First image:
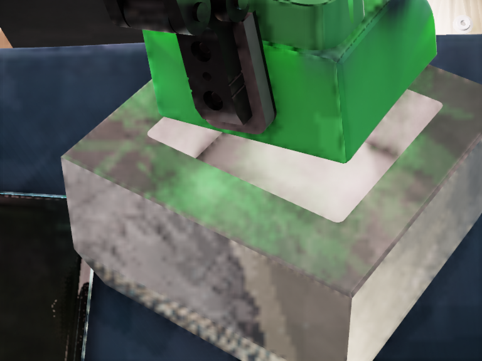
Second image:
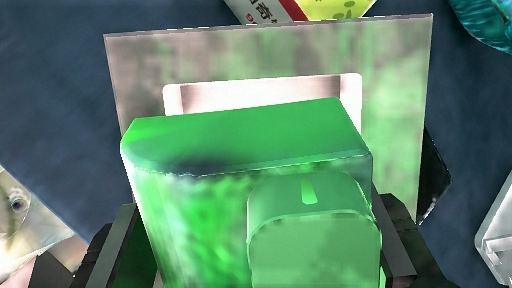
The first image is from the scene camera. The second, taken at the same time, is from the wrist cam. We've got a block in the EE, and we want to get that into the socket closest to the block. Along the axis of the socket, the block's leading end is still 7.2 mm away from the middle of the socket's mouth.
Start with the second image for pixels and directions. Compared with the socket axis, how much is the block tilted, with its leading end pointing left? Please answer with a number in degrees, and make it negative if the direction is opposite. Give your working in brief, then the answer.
Leading end at (248, 199)
30 mm back along its center line: (248, 265)
If it were straight, that would be at (248, 251)
The difference has a component of 1.3 px left
At about 3.81 px/mm, that's 1.3 / 3.81 = 0.3 mm
Its tail end leans asin(0.3 / 30) = 1° that way, so its leading end points right
Final answer: -1
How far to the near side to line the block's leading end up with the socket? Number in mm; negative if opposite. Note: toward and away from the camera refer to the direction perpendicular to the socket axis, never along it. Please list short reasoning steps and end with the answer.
The second image: leading end at (248, 199), socket at (267, 179)
The first image: leading end at (298, 85), socket at (296, 118)
Let g be the gap along the axis, d the offset away from the second image's camera, and s the offset to the right in the second image
s ≈ -6.8 mm
In the second image it looks 5.8 mm out along the axis: 0.4 g + 0.91 d + 0.06 s = 5.8
In the first image it looks 10.5 mm out along the axis: 0.76 g + 0.34 d - 0.55 s = 10.5
Solving: g = 7.3 mm, d = 3.6 mm
Final answer: 3.6
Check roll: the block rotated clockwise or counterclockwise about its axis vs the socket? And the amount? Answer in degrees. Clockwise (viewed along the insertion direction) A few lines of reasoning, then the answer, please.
Across its leading end, its midline runs from (158, 208) to (340, 189)
Matched to the socket, that would run from (157, 204) to (340, 194)
So it's rolled about 3° counterclockwise
Final answer: Counterclockwise, 3°
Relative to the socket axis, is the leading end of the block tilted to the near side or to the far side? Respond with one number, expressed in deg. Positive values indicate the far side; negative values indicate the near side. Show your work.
Leading end at (248, 199)
30 mm back along its center line: (248, 265)
If it were straight, that would be at (248, 251)
The difference has a component of 14.4 px to the far side
At about 3.25 px/mm, that's 14.4 / 3.25 = 4.4 mm
Its tail end leans asin(4.4 / 30) = 8° that way, so its leading end points to the near side
Final answer: -8
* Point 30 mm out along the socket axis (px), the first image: (298, 41)
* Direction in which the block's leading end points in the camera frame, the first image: [0.12, 0.78, 0.61]
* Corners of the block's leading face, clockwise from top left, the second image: (132, 117), (339, 94), (341, 264), (178, 279)
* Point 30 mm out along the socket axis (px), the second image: (272, 223)
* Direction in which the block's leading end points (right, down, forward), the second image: [-0.01, -0.45, 0.89]
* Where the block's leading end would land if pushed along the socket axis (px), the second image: (248, 189)
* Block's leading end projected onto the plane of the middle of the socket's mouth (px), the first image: (297, 103)
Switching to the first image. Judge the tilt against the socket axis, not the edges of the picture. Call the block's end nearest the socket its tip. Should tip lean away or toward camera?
away
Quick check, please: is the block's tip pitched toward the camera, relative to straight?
Yes
